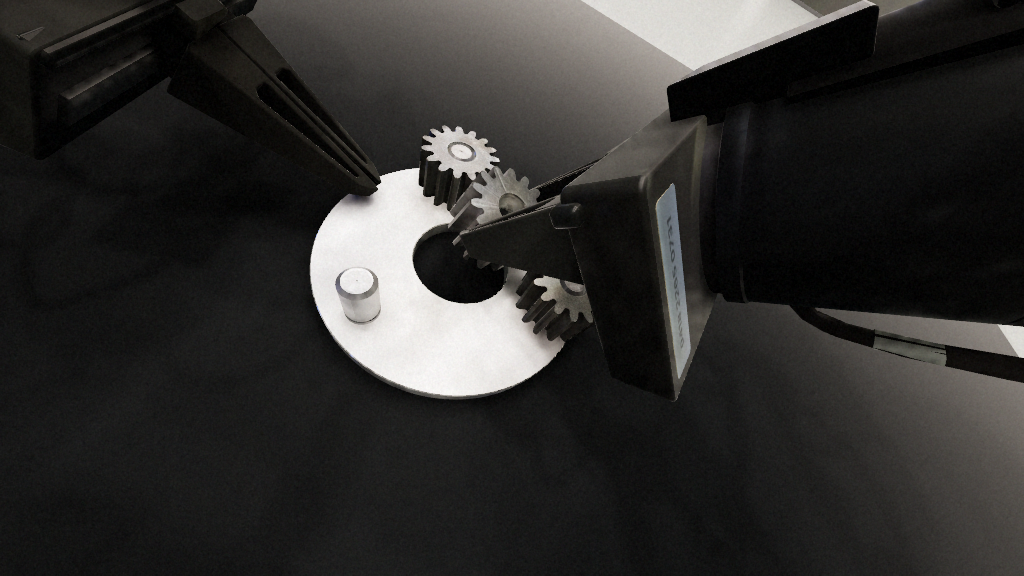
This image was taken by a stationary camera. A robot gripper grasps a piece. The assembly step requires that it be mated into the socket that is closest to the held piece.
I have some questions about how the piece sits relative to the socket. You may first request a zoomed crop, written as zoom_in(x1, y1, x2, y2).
zoom_in(360, 180, 610, 430)
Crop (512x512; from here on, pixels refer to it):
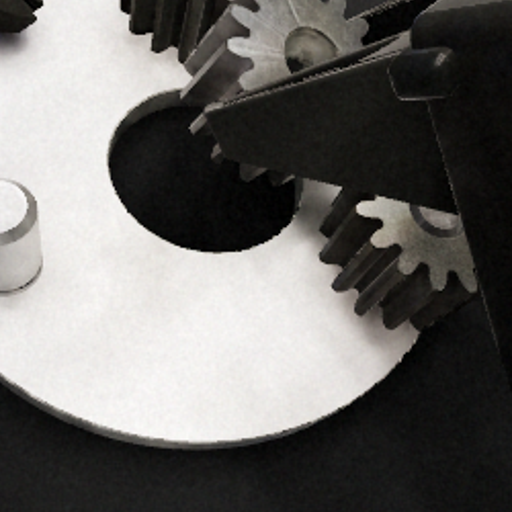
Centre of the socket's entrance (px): (210, 164)
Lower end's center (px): (259, 106)
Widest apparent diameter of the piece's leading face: 169 px
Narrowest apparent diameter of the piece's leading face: 132 px
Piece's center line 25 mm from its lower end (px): (311, 61)
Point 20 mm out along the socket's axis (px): (226, 116)
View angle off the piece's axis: 37°
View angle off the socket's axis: 35°
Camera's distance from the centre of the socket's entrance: 16.2 cm
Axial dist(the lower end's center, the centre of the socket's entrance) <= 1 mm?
No
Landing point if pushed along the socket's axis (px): (247, 135)
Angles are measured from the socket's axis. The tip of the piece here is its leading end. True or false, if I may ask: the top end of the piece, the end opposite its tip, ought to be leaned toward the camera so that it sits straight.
False
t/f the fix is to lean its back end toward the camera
false
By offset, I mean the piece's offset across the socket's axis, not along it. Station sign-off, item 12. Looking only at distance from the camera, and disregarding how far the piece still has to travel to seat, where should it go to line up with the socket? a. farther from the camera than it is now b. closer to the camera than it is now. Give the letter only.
b
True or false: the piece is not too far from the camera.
False
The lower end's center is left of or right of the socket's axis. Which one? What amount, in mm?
Right, 6.6 mm
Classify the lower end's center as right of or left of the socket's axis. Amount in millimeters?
Right, 6.6 mm
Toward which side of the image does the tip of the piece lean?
Left
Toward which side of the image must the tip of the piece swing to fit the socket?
Right
